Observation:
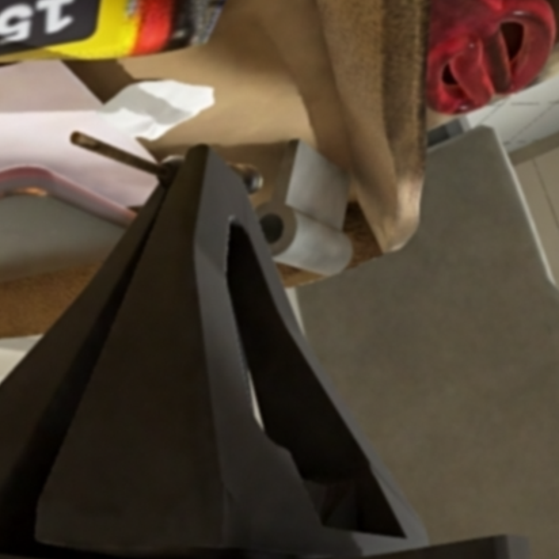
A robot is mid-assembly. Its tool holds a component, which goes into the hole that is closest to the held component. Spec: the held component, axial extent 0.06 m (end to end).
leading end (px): (249, 180)
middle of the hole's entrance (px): (270, 228)
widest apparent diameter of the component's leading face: 30 px
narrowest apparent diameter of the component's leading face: 27 px
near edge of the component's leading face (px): (262, 185)
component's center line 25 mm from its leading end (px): (193, 171)
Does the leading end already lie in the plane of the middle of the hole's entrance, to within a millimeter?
no
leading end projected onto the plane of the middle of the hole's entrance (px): (292, 202)
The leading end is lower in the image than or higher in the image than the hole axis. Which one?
higher
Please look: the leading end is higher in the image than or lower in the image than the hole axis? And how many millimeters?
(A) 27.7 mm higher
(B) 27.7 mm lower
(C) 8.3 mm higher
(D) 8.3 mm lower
C
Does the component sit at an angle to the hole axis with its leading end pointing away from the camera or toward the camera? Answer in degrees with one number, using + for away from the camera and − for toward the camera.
7
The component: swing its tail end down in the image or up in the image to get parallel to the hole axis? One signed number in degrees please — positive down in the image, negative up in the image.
-8
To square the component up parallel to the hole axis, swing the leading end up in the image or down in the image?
down
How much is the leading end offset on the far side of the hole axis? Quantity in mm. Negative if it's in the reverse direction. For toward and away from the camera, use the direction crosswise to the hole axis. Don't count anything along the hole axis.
-2.7
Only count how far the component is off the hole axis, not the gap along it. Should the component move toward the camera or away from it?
away
